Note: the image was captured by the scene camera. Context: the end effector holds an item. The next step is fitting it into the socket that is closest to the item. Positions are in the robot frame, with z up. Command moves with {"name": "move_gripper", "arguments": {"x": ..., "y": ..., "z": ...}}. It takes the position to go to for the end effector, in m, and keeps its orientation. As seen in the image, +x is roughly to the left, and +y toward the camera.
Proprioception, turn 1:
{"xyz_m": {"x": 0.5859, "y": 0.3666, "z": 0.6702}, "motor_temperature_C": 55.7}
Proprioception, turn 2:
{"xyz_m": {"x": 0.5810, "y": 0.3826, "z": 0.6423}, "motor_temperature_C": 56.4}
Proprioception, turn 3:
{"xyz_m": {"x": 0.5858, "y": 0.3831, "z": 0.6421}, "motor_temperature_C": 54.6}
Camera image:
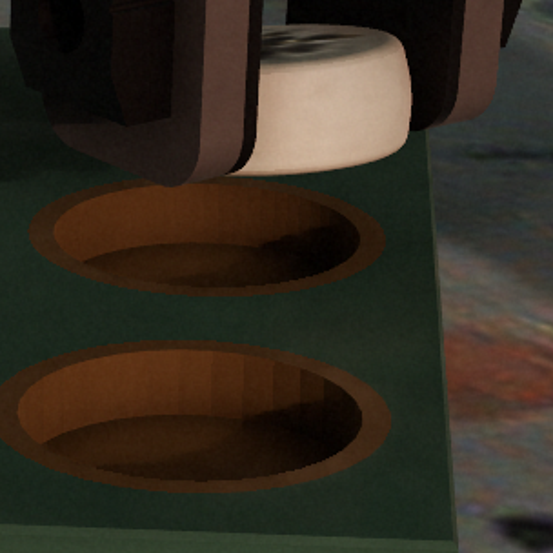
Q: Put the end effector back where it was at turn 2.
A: {"name": "move_gripper", "arguments": {"x": 0.5810, "y": 0.3826, "z": 0.6423}}

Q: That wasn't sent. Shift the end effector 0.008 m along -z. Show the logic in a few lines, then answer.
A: Now at {"x": 0.5858, "y": 0.3831, "z": 0.6421}
Move by {"x": 0.0000, "y": 0.0000, "z": -0.0080}
x: 0.5858 + 0.0000 = 0.5858
y: 0.3831 + 0.0000 = 0.3831
z: 0.6421 - 0.0080 = 0.6341
=> {"name": "move_gripper", "arguments": {"x": 0.5858, "y": 0.3831, "z": 0.6341}}

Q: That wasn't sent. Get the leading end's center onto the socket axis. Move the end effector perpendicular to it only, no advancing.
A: {"name": "move_gripper", "arguments": {"x": 0.5917, "y": 0.3790, "z": 0.6421}}
